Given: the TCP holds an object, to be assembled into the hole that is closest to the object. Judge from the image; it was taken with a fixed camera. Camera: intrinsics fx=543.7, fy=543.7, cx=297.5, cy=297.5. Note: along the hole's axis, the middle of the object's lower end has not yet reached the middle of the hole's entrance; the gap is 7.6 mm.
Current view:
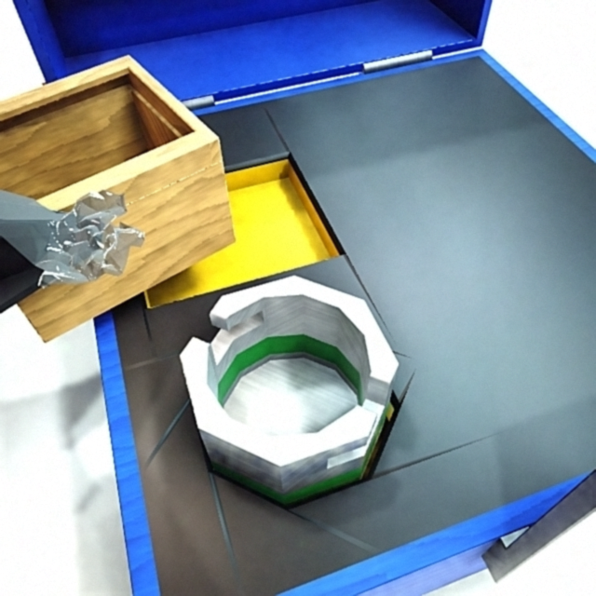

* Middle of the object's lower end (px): (109, 238)
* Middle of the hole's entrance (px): (225, 221)
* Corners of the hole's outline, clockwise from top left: (118, 192), (289, 152), (344, 253), (143, 309)
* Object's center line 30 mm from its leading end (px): (70, 148)
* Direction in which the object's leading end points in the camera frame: [0.02, 0.61, 0.79]
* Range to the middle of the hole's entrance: 16.8 cm

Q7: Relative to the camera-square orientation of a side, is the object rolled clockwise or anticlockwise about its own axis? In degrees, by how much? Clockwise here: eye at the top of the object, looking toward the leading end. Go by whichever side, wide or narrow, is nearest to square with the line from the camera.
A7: Anticlockwise, 8.9°

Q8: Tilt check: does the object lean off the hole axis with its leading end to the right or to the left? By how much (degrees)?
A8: Right, 0.4°

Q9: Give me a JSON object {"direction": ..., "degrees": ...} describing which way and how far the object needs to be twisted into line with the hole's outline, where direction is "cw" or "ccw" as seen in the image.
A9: {"direction": "cw", "degrees": 17.2}

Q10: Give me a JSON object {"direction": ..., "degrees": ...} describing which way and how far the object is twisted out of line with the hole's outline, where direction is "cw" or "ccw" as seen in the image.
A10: {"direction": "ccw", "degrees": 17.2}

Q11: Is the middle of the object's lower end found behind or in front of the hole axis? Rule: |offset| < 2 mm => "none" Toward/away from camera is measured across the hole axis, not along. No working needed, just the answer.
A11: In front

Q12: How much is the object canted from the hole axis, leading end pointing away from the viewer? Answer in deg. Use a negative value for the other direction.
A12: 0.1

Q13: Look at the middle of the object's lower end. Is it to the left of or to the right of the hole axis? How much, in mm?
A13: Left, 32.9 mm

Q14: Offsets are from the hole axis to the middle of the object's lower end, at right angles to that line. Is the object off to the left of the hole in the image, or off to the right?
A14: It's off to the left.
